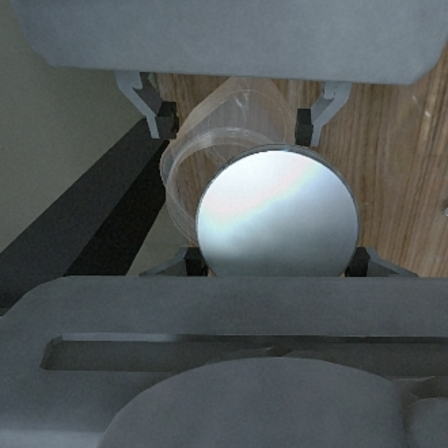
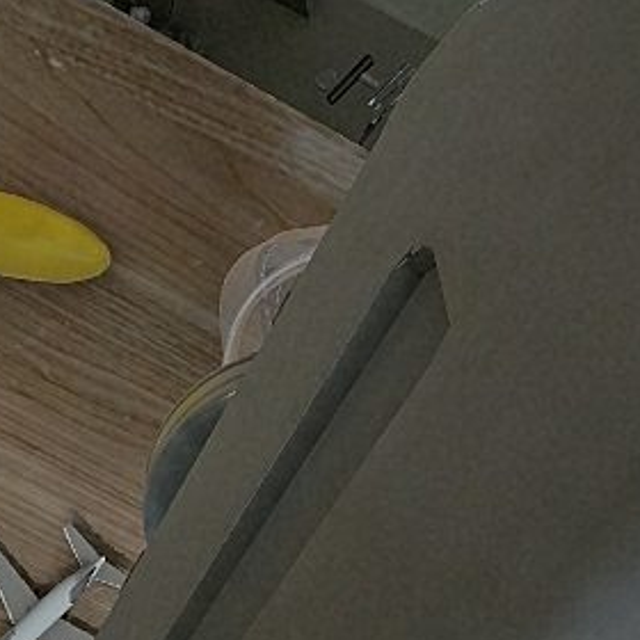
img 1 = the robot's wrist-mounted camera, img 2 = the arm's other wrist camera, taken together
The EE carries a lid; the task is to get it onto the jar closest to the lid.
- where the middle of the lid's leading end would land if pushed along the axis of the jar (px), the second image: (300, 456)
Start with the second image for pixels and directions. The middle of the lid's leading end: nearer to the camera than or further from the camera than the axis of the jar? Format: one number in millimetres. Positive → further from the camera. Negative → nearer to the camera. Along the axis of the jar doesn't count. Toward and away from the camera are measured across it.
23.9
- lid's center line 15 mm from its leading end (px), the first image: (276, 233)
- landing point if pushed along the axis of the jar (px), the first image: (276, 206)
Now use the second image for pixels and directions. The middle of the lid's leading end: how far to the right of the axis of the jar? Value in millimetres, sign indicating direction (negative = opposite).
-12.6
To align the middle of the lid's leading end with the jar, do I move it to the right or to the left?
right
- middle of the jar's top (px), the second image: (347, 386)
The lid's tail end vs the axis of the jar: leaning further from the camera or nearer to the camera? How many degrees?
further, 6°
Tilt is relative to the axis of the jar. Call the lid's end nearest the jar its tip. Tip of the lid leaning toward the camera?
Yes
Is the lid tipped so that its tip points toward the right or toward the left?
Its tip points toward the left.
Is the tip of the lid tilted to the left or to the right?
The tip is tilted to the left.
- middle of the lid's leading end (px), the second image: (296, 484)
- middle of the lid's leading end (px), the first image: (276, 223)
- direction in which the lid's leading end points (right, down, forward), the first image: [0.05, -0.40, 0.92]
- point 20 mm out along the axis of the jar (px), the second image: (348, 409)
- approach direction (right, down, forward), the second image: [0.13, -0.27, 0.95]
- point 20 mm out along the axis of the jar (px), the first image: (226, 224)
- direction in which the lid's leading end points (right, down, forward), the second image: [-0.08, -0.37, 0.92]
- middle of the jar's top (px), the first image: (230, 205)
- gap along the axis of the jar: 18.2 mm
